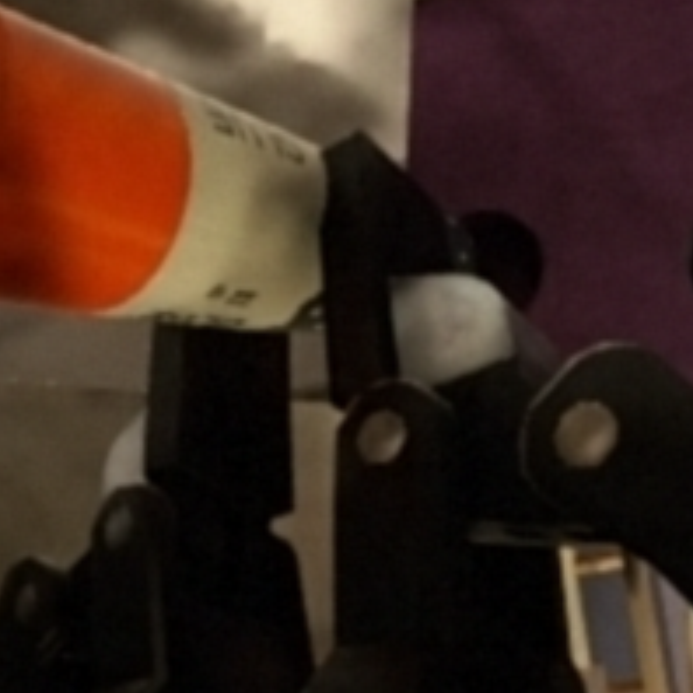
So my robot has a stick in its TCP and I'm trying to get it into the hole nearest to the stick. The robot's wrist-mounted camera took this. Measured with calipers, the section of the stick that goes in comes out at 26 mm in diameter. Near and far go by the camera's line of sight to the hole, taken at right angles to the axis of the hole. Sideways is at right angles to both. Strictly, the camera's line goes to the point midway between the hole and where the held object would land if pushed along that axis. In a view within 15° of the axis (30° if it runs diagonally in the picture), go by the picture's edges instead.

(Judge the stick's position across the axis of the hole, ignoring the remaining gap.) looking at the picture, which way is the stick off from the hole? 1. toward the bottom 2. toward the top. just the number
1
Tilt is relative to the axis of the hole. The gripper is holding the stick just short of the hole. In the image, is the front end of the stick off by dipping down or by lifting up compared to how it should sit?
up
